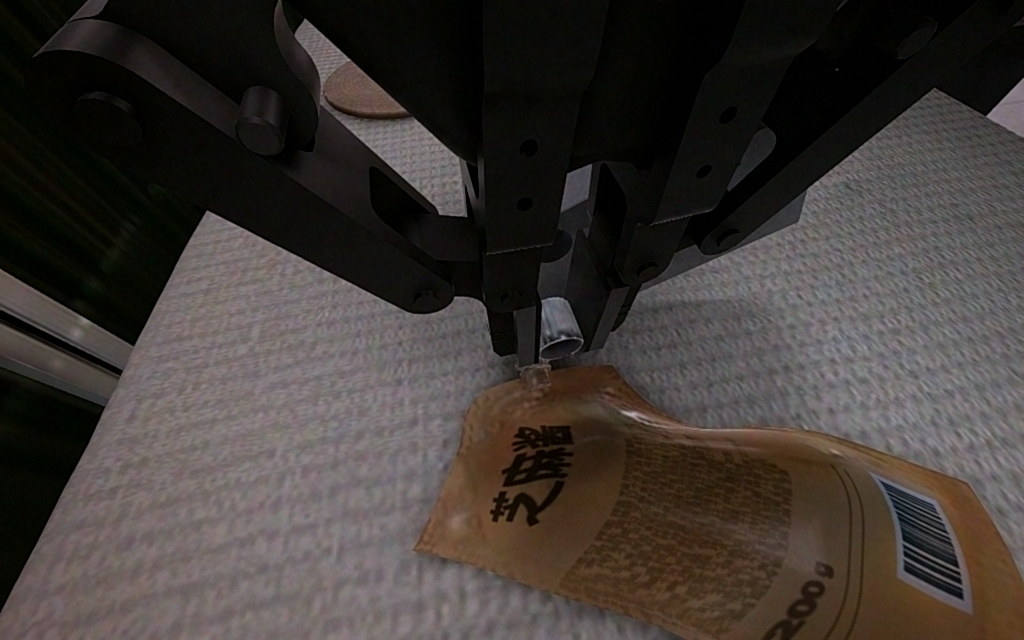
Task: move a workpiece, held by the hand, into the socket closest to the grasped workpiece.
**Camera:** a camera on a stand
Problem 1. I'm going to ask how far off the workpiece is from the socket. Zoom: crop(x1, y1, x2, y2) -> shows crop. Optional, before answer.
crop(420, 180, 610, 370)
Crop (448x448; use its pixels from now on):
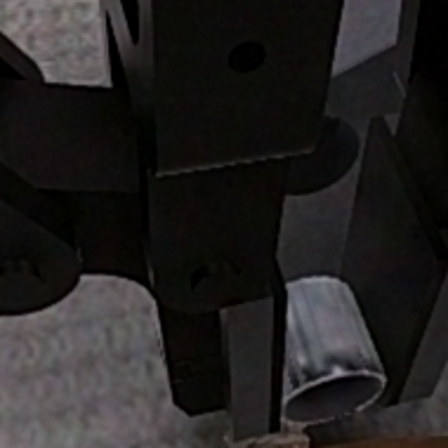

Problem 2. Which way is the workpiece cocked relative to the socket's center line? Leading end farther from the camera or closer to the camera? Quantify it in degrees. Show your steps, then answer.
Leading end at [299, 303]
10 mm back along its center line: [319, 363]
If it were straight, that would be at [318, 359]
The difference has a component of 4.4 px farther from the camera
At about 3.72 px/mm, that's 4.4 / 3.72 = 1.2 mm
Its tail end leans asin(1.2 / 10) = 7° that way, so its leading end points closer to the camera
Final answer: closer, 7 deg
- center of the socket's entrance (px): [309, 157]
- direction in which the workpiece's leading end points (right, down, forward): [-0.24, -0.85, 0.47]
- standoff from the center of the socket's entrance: 26.9 mm
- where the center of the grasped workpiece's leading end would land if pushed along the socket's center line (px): [255, 175]
